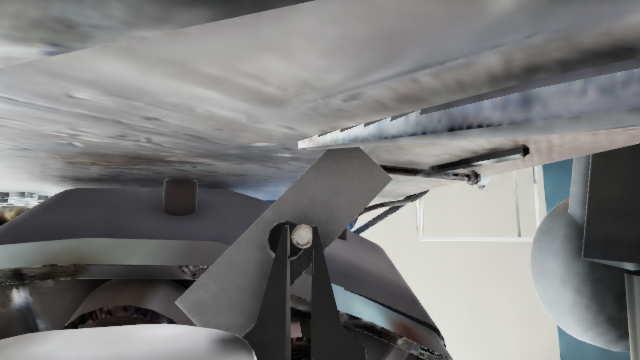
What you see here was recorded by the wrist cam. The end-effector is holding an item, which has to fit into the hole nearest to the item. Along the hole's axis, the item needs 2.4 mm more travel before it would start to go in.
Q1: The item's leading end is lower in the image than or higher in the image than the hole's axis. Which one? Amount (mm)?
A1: Higher, 2 mm
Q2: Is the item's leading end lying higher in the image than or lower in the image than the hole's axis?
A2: Higher
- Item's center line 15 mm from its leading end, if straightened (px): [302, 237]
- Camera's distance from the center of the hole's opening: 11.8 cm
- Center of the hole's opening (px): [285, 240]
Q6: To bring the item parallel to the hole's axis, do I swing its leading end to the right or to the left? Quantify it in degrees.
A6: 0°
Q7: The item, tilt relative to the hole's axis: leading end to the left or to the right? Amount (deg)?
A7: 0°
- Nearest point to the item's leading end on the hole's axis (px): [284, 241]
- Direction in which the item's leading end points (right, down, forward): [-0.03, 0.13, 0.99]
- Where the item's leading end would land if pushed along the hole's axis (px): [303, 235]
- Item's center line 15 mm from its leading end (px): [302, 237]
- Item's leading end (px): [303, 236]
